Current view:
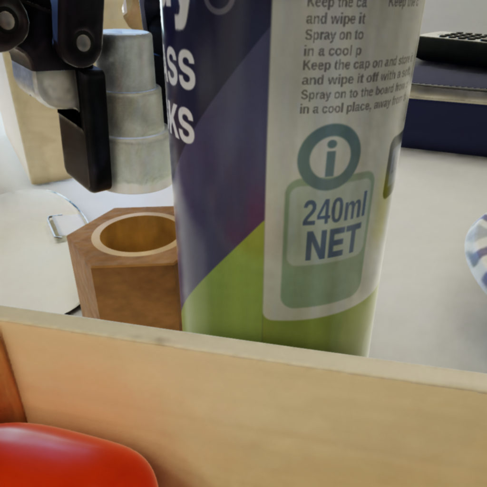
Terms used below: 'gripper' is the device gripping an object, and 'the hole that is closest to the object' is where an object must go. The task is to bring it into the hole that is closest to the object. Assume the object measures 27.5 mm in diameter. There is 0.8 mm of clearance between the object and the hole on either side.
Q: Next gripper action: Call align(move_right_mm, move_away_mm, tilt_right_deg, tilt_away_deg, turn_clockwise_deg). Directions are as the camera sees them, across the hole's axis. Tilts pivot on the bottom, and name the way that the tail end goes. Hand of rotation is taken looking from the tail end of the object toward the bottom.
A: align(-0.4, 0.3, -2, 1, 0)
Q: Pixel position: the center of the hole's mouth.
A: (140, 232)
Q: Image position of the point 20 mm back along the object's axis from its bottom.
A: (131, 121)
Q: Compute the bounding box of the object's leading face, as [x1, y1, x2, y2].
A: [94, 165, 175, 195]
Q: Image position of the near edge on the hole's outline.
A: (142, 251)
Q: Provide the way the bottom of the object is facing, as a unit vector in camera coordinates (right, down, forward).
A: [-0.04, 0.87, 0.49]
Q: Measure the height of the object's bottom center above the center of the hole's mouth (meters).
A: 0.0208
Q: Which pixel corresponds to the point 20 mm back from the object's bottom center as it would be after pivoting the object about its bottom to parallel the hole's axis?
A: (128, 121)
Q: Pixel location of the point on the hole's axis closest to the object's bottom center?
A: (134, 178)
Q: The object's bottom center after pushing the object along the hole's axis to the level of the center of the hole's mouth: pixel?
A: (142, 232)
